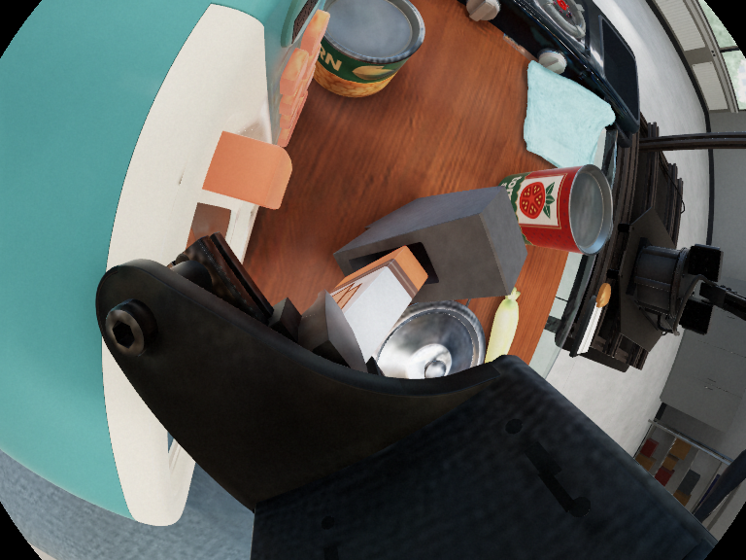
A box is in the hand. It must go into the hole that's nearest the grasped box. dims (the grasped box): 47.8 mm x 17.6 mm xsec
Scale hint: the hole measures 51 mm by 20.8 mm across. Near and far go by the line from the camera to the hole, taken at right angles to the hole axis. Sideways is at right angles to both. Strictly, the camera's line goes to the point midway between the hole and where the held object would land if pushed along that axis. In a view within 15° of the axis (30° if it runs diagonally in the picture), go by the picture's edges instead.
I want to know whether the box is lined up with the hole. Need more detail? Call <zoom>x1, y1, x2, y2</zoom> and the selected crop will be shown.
<zoom>280, 210, 460, 390</zoom>
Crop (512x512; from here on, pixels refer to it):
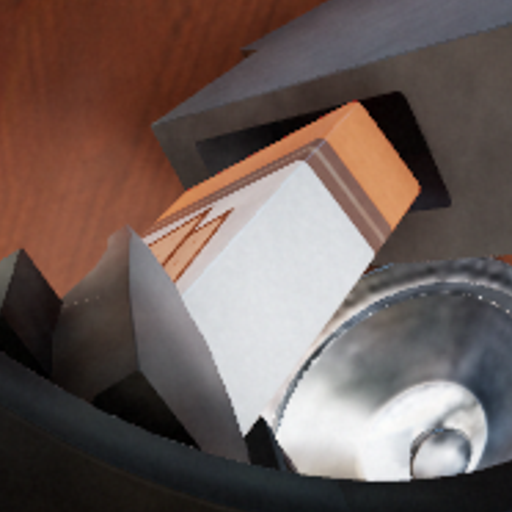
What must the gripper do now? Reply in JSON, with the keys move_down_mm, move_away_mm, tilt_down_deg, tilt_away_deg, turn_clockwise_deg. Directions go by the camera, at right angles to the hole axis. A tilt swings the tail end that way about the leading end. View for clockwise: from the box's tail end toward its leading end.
{"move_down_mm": -0.2, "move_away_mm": -0.7, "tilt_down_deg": -5, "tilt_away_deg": 1, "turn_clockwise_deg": 11}
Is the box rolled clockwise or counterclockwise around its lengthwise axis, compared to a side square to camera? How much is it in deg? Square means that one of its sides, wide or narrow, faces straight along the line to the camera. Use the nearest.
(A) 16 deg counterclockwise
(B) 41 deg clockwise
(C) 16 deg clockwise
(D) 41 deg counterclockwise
C
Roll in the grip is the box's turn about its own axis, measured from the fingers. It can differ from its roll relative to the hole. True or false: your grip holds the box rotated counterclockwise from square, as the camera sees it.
True
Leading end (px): (294, 187)
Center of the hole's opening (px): (311, 171)
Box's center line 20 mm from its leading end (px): (231, 259)
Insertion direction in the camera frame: [0.58, -0.52, 0.62]
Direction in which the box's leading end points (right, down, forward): [0.52, -0.57, 0.64]
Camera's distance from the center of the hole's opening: 14.7 cm
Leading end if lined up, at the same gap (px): (295, 185)
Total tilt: 5 deg
